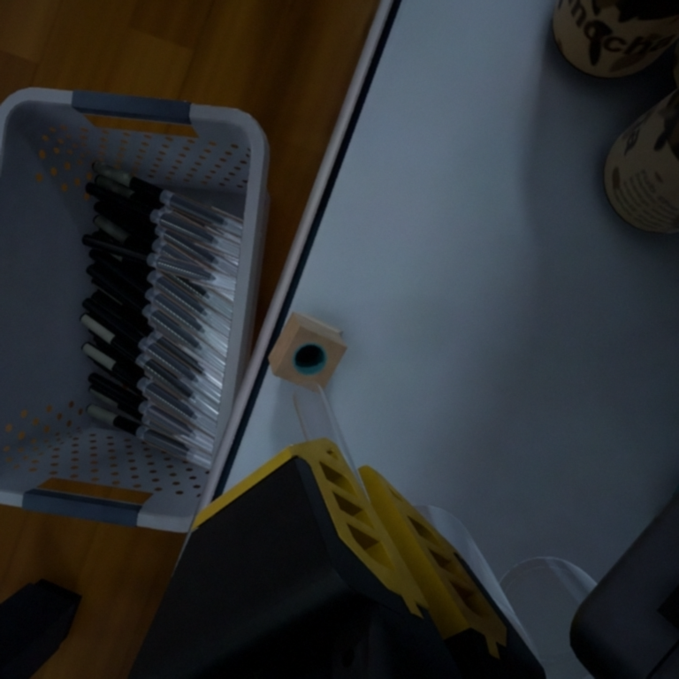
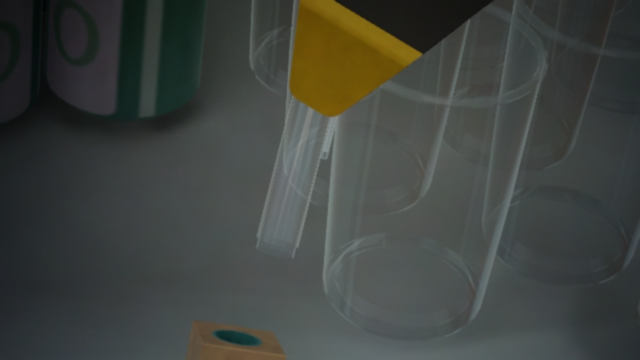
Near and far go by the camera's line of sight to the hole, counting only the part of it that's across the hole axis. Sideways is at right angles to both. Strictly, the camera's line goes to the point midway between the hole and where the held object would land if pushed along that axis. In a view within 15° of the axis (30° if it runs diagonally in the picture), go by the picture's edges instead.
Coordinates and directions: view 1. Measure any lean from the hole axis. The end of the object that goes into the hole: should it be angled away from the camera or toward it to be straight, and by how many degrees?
Away from the camera, 4°

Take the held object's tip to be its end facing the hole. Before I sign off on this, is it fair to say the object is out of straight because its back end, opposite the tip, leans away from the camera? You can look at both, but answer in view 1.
Yes

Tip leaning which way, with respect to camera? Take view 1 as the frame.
Toward the camera.

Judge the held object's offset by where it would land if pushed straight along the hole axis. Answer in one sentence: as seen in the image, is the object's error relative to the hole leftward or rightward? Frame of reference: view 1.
Its error is leftward.

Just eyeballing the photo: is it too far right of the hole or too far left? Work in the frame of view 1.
It's too far left.

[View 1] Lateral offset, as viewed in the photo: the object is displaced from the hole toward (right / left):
Left
